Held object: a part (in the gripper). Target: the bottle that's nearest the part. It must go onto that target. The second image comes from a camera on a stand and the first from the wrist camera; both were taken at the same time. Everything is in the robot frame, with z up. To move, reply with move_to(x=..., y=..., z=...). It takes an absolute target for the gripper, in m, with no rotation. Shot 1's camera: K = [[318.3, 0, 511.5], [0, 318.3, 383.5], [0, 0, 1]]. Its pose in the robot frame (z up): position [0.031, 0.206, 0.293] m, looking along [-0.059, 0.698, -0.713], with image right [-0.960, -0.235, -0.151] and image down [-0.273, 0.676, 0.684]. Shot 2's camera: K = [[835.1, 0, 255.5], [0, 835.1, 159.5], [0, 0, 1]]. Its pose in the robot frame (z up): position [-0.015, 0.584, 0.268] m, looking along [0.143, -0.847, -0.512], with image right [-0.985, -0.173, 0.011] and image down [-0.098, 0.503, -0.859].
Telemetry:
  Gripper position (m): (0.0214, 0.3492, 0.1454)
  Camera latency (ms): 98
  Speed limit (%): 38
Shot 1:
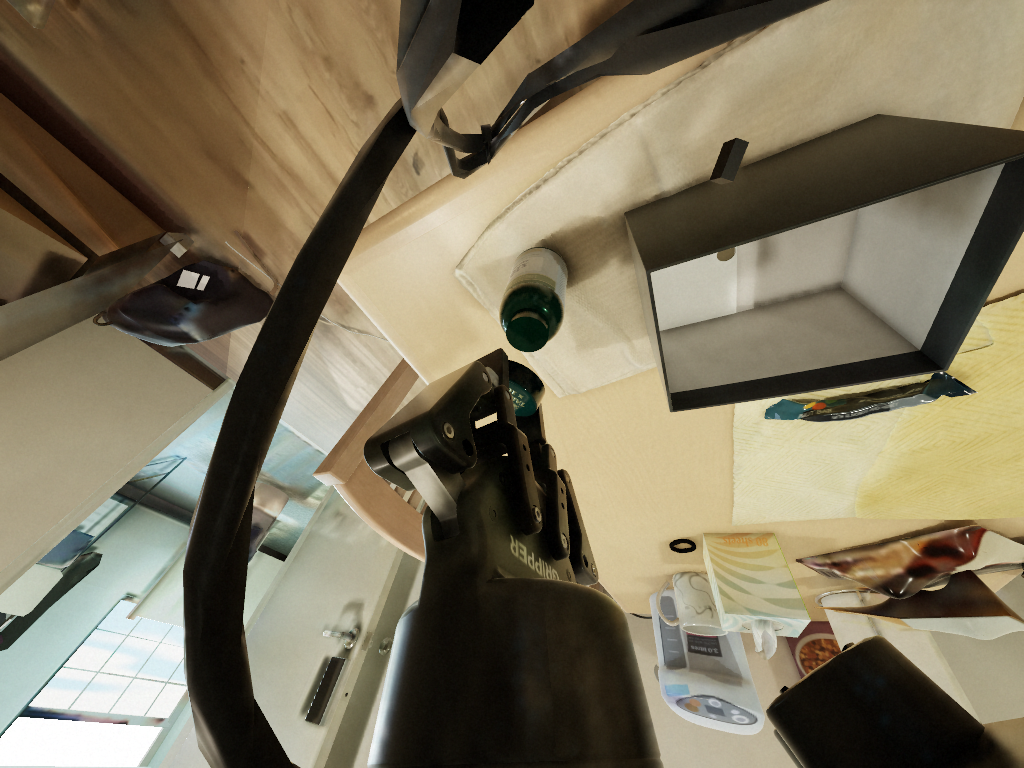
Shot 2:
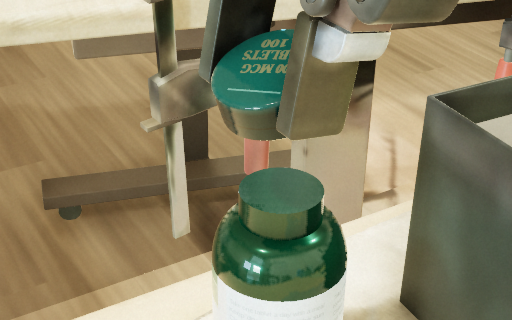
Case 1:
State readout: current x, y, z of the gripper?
(0.0214, 0.3492, 0.1454)

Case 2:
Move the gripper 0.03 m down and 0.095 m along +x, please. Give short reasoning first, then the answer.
Now at (0.0214, 0.3492, 0.1454)
Move by (0.0950, 0.0000, -0.0300)
x: 0.0214 + 0.0950 = 0.1164
y: 0.3492 + 0.0000 = 0.3492
z: 0.1454 - 0.0300 = 0.1154
Answer: move_to(x=0.1164, y=0.3492, z=0.1154)
